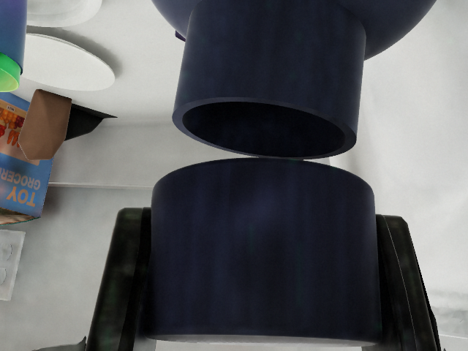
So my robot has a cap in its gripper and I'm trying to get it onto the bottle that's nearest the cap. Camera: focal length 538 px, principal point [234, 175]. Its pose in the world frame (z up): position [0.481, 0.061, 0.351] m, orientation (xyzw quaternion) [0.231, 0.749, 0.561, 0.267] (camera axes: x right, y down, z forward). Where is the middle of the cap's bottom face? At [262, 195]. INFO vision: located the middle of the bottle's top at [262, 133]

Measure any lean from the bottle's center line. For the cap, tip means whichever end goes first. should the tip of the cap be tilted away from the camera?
no

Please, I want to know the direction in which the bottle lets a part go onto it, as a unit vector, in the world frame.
[0.00, 0.00, -1.00]

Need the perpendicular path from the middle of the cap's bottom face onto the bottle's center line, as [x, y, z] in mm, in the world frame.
[0.5, -1.7, 0.0]

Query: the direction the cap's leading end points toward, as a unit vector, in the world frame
[0.15, 0.01, -0.99]

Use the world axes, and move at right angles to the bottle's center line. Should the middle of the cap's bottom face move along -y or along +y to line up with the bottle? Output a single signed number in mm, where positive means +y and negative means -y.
-1.7

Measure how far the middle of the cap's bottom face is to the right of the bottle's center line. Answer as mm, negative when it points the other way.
1.4

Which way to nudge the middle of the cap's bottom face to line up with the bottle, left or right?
Left

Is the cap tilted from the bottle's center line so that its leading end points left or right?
Left

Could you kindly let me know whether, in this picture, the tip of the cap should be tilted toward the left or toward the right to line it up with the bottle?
The tip should be tilted toward the right.

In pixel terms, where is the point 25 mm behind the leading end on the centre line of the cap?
[260, 327]

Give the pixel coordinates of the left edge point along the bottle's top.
[171, 121]

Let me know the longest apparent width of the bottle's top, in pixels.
185 px

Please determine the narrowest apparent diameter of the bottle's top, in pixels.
59 px

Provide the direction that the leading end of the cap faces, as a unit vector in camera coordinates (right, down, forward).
[0.03, -0.94, 0.33]

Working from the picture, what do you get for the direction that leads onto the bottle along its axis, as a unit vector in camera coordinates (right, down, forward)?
[0.14, -0.96, 0.23]

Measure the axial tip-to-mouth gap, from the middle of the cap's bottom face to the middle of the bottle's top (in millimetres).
12.3 mm

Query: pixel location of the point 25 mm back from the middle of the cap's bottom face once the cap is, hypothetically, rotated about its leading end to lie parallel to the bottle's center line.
[244, 326]

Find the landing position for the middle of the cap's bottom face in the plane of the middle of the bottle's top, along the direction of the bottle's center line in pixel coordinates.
[269, 135]

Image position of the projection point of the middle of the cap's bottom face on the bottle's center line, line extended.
[254, 193]
